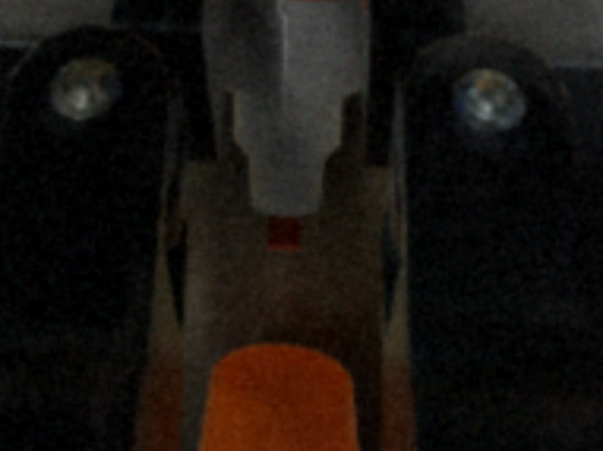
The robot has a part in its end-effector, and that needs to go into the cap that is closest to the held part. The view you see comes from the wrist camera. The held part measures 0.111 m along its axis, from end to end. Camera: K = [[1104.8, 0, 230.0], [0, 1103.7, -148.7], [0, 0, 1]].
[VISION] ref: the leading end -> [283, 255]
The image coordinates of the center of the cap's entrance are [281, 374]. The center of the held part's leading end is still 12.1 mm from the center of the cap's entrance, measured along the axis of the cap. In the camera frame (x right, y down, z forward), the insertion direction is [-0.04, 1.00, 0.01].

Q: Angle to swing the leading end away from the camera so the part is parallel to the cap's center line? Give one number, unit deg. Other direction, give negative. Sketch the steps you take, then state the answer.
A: Leading end at [283, 255]
20 mm back along its center line: [288, 72]
If it were straight, that would be at [291, 70]
The difference has a component of 1.5 px toward the camera
At about 1.9 px/mm, that's 1.5 / 1.9 = 0.8 mm
Its back end leans asin(0.8 / 20) = 2° that way, so its leading end points away from the camera
Answer: -2
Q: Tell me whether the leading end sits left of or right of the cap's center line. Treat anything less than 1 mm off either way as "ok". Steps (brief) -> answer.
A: Leading end at [283, 255], cap at [281, 374]
Gap along the axis ≈ 12.1 mm
Pushed straight in, it lands at [279, 366]
Its miss has a component of 2.5 px left
Scale that way ≈ 9.35 px/mm
Offset = 2.5 / 9.35 = 0.3 mm
Answer: ok
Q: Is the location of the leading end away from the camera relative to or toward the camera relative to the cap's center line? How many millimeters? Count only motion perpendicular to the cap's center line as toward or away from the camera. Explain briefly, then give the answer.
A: Leading end at [283, 255], cap at [281, 374]
Gap along the axis ≈ 12.1 mm
Pushed straight in, it lands at [279, 366]
Its miss has a component of 8.0 px away from the camera
Scale that way ≈ 4.42 px/mm
Offset = 8.0 / 4.42 = 1.8 mm
Answer: Away, 1.8 mm
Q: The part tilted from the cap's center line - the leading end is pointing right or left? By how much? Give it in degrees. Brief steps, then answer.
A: Leading end at [283, 255]
20 mm back along its center line: [288, 72]
If it were straight, that would be at [291, 70]
The difference has a component of 2.2 px left
At about 9.32 px/mm, that's 2.2 / 9.32 = 0.2 mm
Its back end leans asin(0.2 / 20) = 1° that way, so its leading end points right
Answer: Right, 1°
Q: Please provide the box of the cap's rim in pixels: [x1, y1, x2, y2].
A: [222, 347, 342, 405]
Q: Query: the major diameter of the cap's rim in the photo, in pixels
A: 121 px
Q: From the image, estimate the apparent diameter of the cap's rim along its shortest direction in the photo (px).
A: 57 px
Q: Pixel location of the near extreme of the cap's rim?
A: [280, 405]
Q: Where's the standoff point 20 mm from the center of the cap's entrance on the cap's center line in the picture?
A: [289, 187]
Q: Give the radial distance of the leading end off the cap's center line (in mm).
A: 1.8 mm
